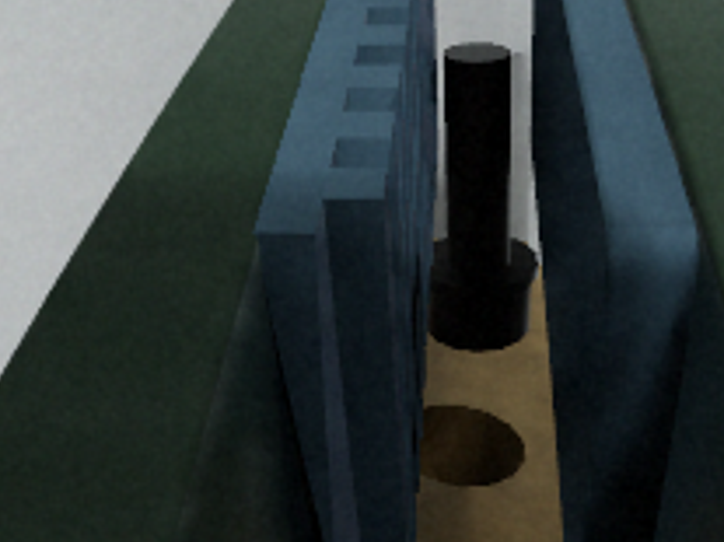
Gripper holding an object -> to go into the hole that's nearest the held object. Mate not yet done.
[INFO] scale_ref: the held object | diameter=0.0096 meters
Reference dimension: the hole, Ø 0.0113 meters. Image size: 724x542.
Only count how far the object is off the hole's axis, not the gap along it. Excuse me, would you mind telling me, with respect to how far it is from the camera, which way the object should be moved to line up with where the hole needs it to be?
Nearer the camera

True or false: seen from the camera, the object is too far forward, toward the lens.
False

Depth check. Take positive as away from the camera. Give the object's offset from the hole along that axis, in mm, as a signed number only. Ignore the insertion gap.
+3

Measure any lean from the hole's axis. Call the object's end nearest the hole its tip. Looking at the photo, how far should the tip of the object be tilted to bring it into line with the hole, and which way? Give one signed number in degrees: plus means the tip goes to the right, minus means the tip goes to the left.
-9°

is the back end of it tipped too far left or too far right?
left

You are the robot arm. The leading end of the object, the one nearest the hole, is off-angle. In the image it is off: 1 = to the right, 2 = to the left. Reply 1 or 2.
1
